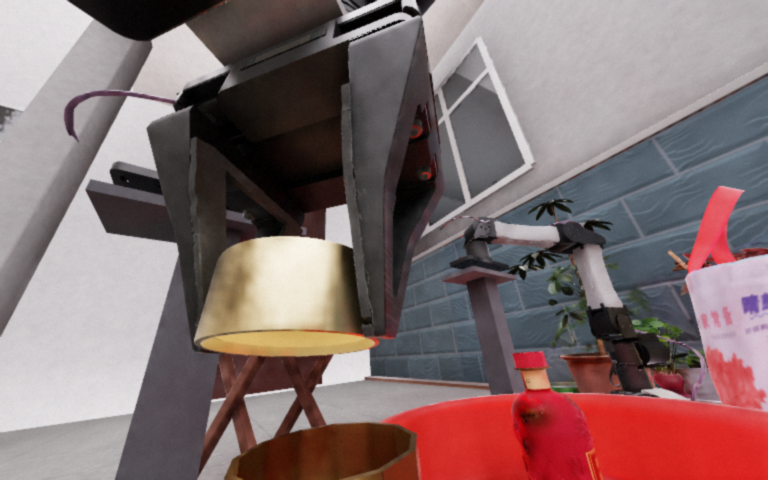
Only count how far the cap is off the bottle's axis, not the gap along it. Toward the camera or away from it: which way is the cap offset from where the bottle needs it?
Away
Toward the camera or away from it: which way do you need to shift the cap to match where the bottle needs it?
Toward
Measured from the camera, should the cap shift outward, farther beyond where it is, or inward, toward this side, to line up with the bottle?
Inward
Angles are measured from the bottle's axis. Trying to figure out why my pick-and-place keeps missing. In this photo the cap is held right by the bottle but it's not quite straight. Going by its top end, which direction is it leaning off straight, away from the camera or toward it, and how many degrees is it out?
Away from the camera, 5.5°
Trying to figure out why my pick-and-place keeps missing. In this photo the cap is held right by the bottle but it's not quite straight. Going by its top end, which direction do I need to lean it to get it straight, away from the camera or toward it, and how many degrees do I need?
Toward the camera, 5.5°
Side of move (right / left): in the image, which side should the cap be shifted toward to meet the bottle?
Right
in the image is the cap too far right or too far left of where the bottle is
too far left
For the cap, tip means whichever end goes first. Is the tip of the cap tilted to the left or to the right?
The tip is tilted to the left.
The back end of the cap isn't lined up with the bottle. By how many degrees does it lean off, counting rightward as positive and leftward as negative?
+3.4°
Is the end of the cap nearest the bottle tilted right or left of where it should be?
left
